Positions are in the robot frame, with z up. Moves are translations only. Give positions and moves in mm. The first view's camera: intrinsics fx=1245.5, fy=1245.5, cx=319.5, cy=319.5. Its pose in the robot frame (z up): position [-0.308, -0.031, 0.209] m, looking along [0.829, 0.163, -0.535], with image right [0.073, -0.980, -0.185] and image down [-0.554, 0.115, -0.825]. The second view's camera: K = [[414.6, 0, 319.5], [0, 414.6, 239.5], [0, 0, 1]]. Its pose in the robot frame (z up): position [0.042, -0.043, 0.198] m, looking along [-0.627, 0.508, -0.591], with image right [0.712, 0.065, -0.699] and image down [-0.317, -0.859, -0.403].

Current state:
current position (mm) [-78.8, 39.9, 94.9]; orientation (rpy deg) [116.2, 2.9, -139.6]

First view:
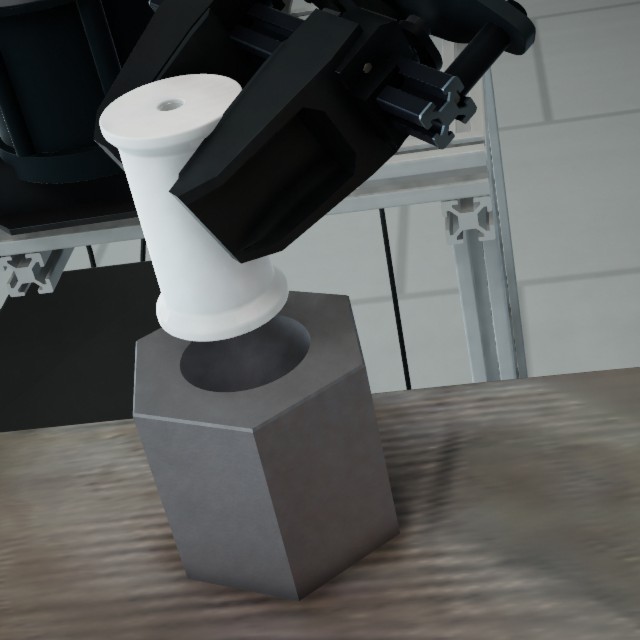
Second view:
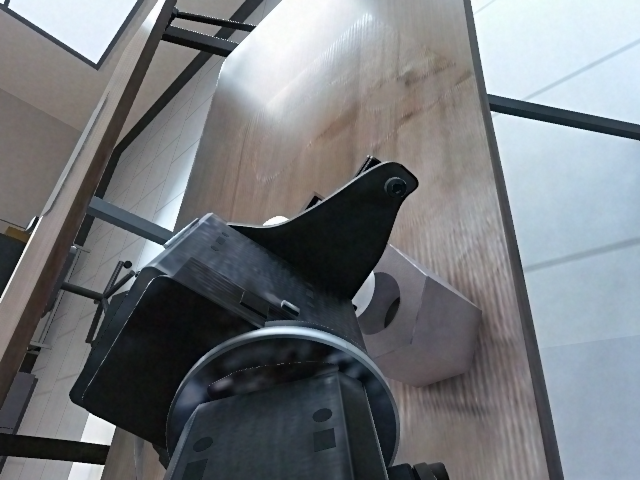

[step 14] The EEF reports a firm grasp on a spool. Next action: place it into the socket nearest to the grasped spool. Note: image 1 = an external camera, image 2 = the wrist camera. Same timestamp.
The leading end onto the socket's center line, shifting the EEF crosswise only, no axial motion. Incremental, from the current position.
[1.9, -1.4, 0.0]
